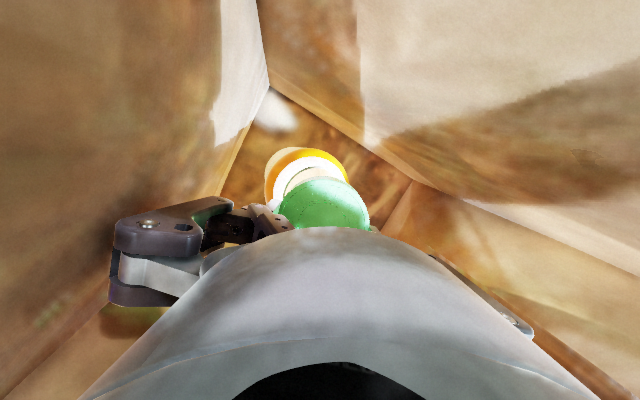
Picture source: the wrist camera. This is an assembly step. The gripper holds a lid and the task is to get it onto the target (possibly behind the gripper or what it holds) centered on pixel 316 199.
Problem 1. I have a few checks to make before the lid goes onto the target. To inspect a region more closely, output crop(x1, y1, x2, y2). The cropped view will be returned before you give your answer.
crop(230, 150, 370, 290)
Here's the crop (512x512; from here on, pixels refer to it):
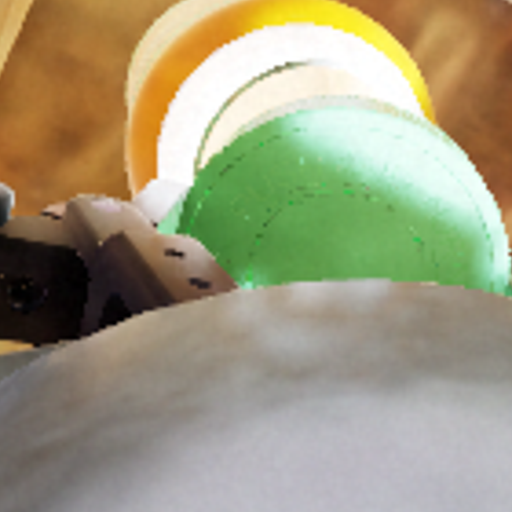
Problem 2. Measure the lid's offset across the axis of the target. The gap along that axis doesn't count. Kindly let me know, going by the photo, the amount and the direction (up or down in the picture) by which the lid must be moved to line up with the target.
Up, 10.5 mm
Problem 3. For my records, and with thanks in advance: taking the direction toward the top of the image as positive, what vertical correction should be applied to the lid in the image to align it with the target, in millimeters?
+10.5 mm
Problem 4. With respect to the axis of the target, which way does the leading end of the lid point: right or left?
right
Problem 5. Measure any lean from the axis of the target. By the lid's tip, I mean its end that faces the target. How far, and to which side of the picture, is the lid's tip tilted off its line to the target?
14° to the right
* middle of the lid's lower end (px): (337, 250)
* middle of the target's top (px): (316, 182)
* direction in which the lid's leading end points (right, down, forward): [0.01, -0.24, 0.97]
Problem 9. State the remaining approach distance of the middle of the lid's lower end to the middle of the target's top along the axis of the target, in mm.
Hard to tell at this size: roughly 18 to 39 mm. A closer look would settle it.
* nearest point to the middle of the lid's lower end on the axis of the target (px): (336, 204)
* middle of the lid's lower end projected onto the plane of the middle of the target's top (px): (317, 223)
